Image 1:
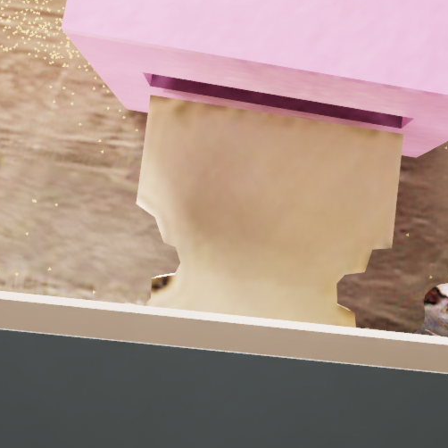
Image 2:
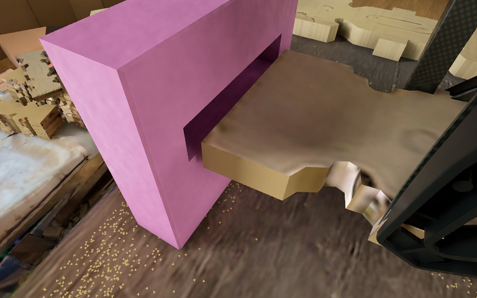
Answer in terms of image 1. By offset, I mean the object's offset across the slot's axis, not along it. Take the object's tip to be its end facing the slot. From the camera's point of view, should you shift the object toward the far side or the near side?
The near side
